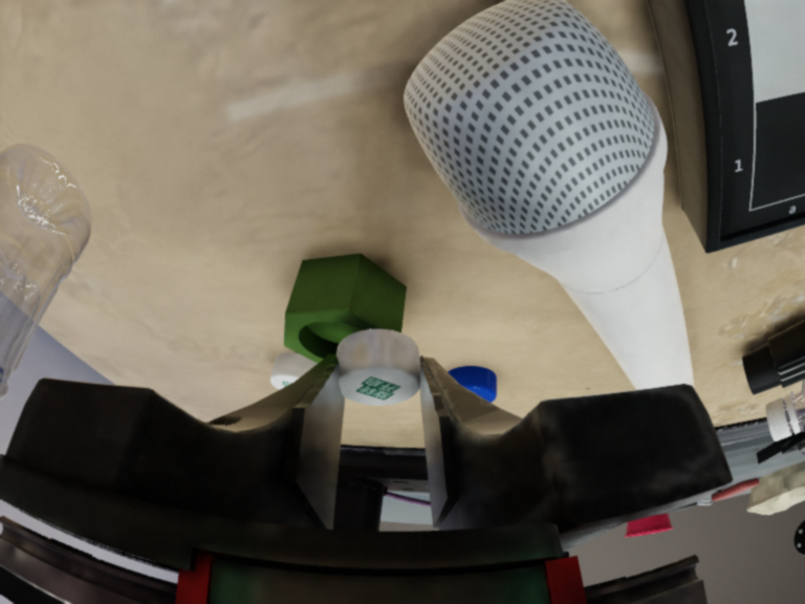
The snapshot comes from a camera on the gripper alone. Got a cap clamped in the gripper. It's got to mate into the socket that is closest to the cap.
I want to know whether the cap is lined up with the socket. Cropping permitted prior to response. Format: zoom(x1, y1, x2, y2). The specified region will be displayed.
zoom(230, 240, 540, 550)
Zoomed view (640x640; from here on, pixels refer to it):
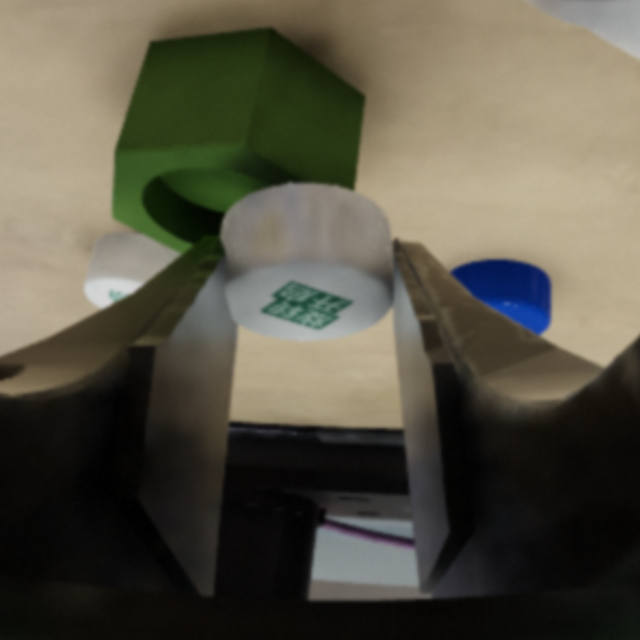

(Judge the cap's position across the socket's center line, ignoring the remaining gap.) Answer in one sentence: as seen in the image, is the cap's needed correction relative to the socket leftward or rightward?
Its needed correction is leftward.

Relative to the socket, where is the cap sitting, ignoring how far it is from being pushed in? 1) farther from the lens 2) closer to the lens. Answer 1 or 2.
2

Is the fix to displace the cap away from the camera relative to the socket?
Yes

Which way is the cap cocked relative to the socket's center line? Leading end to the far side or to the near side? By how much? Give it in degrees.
Far side, 5°

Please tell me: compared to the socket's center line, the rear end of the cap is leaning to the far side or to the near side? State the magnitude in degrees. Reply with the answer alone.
Near side, 5°

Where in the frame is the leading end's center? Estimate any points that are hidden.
(306, 230)

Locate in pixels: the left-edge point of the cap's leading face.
(221, 223)

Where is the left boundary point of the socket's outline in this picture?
(141, 199)

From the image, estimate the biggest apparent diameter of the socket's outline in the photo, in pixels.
168 px

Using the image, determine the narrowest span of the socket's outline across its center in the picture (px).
81 px

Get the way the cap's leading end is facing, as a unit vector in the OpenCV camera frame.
[-0.03, -0.77, 0.64]

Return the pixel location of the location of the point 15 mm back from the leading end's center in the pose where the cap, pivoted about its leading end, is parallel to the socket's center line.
(295, 307)

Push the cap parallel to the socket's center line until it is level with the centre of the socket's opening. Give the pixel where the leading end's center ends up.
(308, 213)
